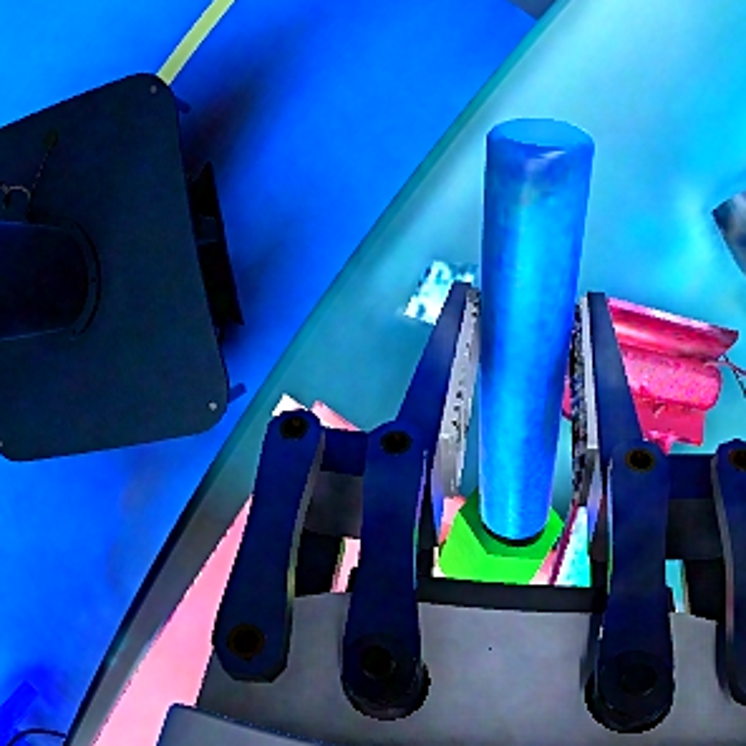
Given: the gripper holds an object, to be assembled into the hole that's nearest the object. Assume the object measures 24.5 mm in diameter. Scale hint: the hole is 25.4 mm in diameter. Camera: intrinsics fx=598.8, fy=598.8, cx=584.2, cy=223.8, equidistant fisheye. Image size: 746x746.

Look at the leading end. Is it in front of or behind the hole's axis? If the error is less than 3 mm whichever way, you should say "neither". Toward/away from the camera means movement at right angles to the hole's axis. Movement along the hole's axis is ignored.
neither
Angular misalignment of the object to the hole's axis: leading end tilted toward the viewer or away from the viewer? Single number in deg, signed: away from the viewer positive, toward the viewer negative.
+6
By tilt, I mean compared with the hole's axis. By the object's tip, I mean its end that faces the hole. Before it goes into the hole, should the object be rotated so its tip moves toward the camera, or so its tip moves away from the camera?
It should be rotated so its tip moves toward the camera.
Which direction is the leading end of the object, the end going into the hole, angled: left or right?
right
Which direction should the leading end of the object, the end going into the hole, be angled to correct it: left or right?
left
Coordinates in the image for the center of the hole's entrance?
(512, 518)
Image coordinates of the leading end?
(514, 513)
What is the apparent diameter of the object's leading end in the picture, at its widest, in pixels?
66
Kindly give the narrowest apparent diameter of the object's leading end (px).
52
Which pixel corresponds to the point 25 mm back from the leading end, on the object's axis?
(517, 472)
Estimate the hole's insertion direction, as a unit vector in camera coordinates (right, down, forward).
[-0.34, 0.85, 0.40]
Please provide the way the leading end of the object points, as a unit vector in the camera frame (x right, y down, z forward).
[-0.11, 0.88, 0.46]
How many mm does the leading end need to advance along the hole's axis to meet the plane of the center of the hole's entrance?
3.7 mm
